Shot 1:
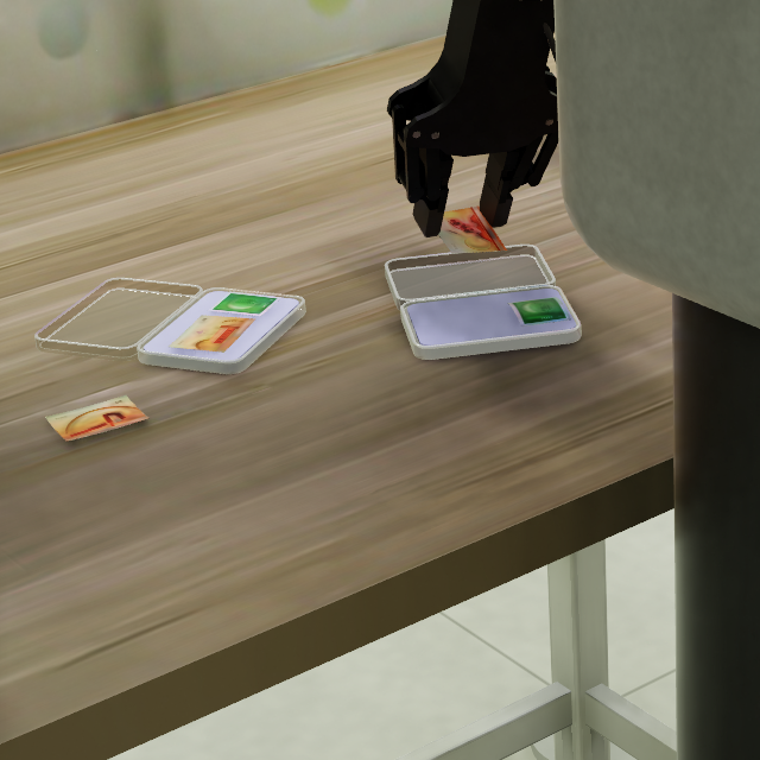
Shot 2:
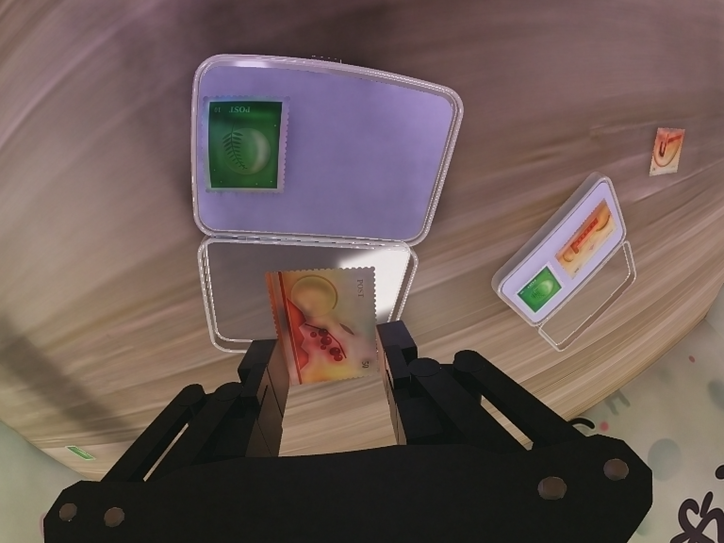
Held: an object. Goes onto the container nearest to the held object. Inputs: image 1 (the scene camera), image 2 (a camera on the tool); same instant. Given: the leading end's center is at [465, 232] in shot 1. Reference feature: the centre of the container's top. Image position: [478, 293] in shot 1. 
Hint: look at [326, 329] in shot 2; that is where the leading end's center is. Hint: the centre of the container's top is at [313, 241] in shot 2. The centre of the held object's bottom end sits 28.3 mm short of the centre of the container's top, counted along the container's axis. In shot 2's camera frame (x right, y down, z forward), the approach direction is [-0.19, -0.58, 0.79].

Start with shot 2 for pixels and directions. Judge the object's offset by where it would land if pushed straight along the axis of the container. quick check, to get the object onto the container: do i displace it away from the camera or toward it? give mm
toward the camera, 13.9 mm
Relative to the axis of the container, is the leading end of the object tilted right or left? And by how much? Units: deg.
Right, 5°
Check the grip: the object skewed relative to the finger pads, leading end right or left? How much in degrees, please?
Unclear from this view: somewhere between 13° left and 21° right. I'd look again from closer, or from another side.
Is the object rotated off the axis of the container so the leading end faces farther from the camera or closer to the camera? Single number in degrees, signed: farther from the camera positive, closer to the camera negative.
+13
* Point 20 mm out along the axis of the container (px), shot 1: [476, 256]
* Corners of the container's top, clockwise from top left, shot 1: [381, 260], [535, 242], [585, 331], [415, 351]
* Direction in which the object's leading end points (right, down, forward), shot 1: [-0.09, 0.81, 0.58]
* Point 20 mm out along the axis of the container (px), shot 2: [318, 276]
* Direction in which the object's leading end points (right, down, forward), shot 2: [-0.09, -0.40, 0.91]
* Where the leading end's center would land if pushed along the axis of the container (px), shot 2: [318, 273]
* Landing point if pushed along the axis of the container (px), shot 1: [467, 284]
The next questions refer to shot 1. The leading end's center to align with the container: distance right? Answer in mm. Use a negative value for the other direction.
+5.1
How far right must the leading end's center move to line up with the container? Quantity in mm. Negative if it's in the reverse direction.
+5.1
